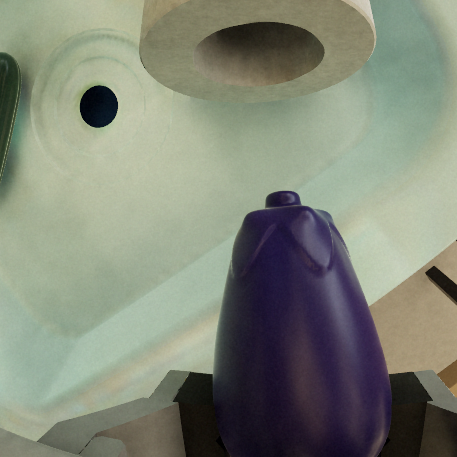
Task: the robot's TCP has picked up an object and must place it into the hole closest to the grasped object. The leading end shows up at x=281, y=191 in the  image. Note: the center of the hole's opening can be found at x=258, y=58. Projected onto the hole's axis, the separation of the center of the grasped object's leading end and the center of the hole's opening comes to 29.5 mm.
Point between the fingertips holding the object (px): x=301, y=399
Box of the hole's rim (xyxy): [192, 21, 324, 86]
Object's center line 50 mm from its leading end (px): x=306, y=426
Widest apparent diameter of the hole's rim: 132 px
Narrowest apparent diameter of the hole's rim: 64 px
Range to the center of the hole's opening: 8.6 cm
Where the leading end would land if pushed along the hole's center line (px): x=271, y=63
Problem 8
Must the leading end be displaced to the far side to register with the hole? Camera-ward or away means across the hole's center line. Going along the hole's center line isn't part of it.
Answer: No
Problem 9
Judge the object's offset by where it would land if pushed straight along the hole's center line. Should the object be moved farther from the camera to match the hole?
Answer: No
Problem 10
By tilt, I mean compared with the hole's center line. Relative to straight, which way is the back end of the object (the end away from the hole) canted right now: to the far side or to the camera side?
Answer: Camera side
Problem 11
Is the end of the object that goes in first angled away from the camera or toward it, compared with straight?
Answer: away
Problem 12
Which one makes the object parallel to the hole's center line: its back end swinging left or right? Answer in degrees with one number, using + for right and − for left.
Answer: 0
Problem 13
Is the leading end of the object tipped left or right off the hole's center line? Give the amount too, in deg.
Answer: 0°
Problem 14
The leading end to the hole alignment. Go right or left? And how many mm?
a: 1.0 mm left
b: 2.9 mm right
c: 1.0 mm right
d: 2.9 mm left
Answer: d
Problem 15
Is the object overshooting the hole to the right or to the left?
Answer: right
